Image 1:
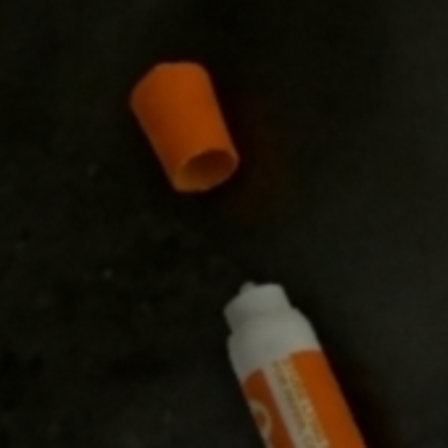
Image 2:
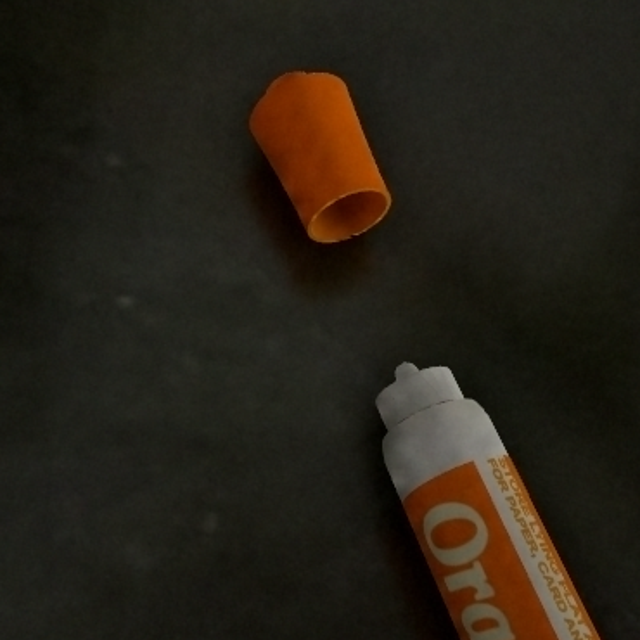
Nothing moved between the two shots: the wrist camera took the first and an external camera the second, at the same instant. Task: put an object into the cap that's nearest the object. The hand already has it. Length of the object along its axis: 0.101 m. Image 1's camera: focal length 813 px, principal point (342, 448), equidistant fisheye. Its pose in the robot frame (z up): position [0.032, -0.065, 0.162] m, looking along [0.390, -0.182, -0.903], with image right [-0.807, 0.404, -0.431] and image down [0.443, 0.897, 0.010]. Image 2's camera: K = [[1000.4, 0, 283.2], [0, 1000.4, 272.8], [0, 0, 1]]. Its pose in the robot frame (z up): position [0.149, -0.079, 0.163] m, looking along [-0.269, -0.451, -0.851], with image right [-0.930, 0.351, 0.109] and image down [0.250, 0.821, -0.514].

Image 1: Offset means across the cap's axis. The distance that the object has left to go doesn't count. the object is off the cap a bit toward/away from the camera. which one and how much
away, 1.9 mm
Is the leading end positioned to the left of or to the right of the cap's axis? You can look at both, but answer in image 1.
left
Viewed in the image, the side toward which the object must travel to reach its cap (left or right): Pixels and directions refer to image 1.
Right
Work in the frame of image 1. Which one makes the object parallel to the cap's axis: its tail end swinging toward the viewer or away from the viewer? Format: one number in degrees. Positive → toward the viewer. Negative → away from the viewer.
-0.3
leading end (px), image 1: (246, 283)
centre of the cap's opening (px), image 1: (204, 170)
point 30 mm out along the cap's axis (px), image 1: (257, 289)
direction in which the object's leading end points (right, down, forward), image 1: [-0.40, -0.90, 0.19]
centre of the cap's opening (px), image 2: (349, 216)
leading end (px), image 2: (402, 364)
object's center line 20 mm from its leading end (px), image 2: (457, 483)
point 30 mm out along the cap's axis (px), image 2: (424, 373)
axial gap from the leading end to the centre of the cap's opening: 0.0270 m
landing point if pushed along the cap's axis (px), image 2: (336, 222)
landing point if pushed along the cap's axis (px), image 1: (199, 178)
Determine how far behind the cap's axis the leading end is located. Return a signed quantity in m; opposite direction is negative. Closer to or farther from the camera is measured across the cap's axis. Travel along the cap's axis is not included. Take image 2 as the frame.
+0.0001
